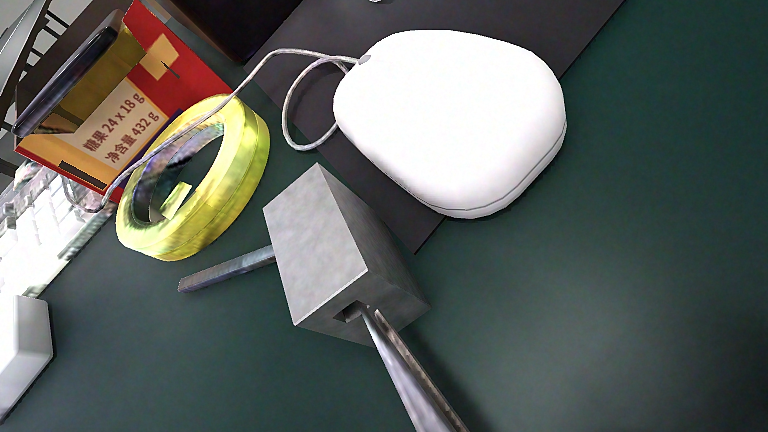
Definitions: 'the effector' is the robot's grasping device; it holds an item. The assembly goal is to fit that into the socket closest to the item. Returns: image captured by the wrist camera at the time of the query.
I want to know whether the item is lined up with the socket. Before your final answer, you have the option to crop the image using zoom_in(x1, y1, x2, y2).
zoom_in(320, 230, 480, 390)
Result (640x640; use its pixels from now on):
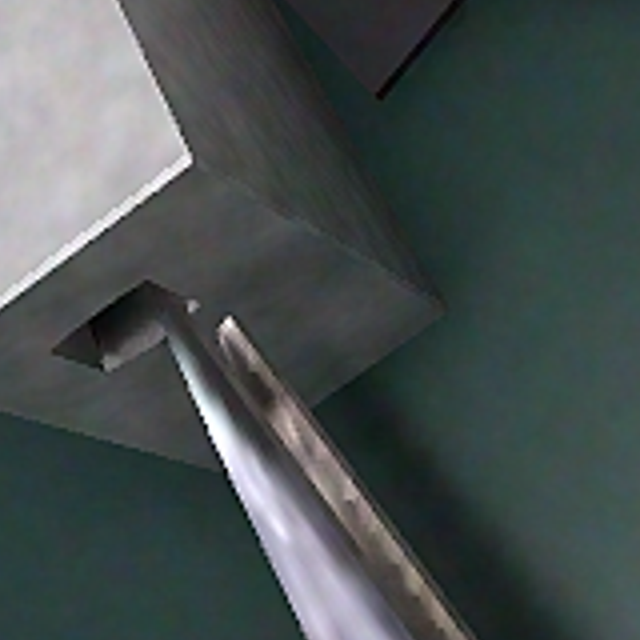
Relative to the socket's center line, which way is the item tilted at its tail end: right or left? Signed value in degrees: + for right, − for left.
6
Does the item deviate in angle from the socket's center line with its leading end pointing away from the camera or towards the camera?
away
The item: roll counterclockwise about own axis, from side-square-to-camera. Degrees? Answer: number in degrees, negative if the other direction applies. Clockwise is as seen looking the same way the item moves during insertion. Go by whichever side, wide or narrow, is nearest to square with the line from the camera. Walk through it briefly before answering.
Across its leading end, its midline runs from (191,327) to (208,308)
Square to the camera, that would run from (188,325) to (211,310)
So it's rolled about 29° counterclockwise
So: 29
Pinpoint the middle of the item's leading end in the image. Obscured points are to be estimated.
(200,317)
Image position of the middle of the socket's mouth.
(127,328)
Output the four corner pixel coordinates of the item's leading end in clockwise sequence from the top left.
(173,300), (241,316), (225,334), (157,319)
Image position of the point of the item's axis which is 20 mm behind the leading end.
(353,573)
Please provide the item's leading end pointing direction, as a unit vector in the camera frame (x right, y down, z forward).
[-0.47, -0.56, 0.68]
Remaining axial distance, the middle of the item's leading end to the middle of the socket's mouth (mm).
1.9 mm
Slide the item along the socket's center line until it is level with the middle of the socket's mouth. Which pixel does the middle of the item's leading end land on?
(190,295)
